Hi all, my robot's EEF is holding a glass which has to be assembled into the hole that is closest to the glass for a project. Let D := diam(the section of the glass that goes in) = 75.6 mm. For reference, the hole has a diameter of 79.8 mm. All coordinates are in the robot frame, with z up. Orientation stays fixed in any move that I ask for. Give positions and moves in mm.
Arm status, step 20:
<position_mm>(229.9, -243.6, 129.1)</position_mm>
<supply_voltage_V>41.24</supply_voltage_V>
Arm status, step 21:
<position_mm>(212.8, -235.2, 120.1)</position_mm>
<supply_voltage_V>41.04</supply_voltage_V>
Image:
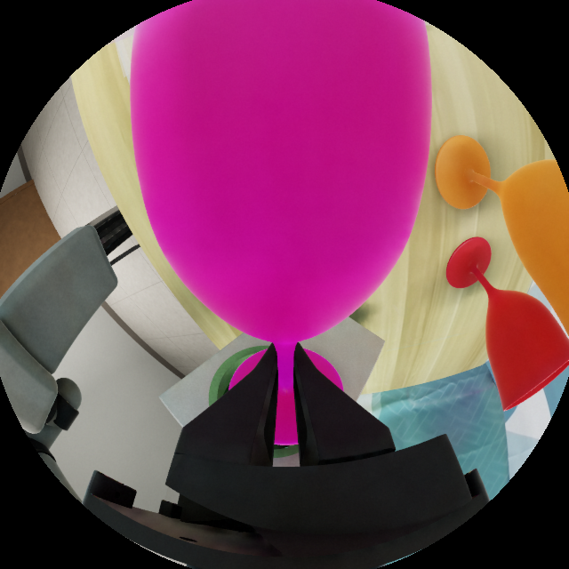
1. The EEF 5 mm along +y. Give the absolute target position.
(212.8, -230.2, 120.1)
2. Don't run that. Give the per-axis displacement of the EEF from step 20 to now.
(-17.1, 8.4, -9.0)
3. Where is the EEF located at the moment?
(212.8, -235.2, 120.1)
